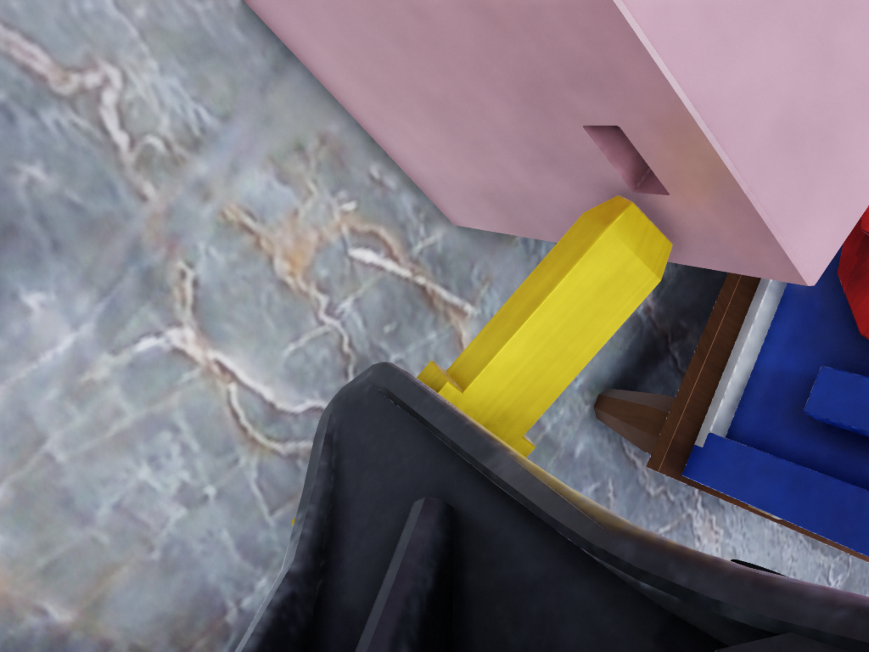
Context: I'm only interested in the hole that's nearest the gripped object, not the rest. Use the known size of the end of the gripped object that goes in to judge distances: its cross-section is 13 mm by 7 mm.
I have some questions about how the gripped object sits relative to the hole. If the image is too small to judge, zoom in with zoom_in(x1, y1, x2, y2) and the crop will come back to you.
zoom_in(400, 10, 840, 450)
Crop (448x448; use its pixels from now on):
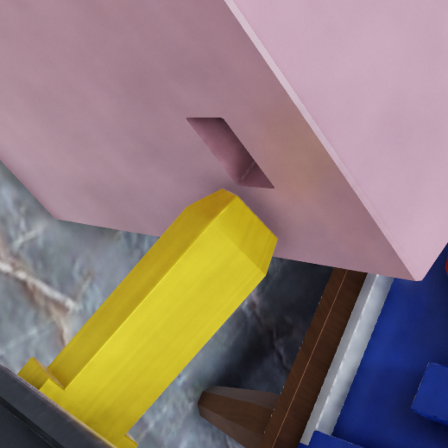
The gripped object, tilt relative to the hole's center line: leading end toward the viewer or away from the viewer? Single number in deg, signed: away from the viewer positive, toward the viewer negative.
-14.9
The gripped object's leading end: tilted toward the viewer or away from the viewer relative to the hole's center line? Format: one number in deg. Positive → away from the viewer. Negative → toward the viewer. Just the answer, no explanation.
-14.9
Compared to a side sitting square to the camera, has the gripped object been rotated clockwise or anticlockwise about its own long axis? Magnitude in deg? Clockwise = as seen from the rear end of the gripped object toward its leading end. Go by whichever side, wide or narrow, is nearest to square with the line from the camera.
Clockwise, 35.7°
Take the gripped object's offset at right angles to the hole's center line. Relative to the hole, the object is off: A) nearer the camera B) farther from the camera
B
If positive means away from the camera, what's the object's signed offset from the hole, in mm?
+2.8 mm
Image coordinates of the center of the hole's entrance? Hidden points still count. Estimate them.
(230, 153)
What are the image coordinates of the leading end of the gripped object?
(251, 213)
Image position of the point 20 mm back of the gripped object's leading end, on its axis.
(154, 323)
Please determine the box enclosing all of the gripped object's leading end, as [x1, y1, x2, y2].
[218, 184, 283, 241]
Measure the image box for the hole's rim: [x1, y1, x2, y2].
[185, 117, 275, 188]
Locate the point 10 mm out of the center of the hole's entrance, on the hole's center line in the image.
(188, 209)
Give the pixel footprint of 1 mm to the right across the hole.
7.4
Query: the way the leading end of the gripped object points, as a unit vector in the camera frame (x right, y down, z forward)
[0.65, -0.75, -0.08]
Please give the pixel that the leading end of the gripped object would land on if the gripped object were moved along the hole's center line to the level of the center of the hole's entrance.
(267, 190)
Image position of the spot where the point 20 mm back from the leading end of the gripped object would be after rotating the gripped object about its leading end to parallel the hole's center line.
(167, 327)
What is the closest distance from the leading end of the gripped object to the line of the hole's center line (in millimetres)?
7.6 mm
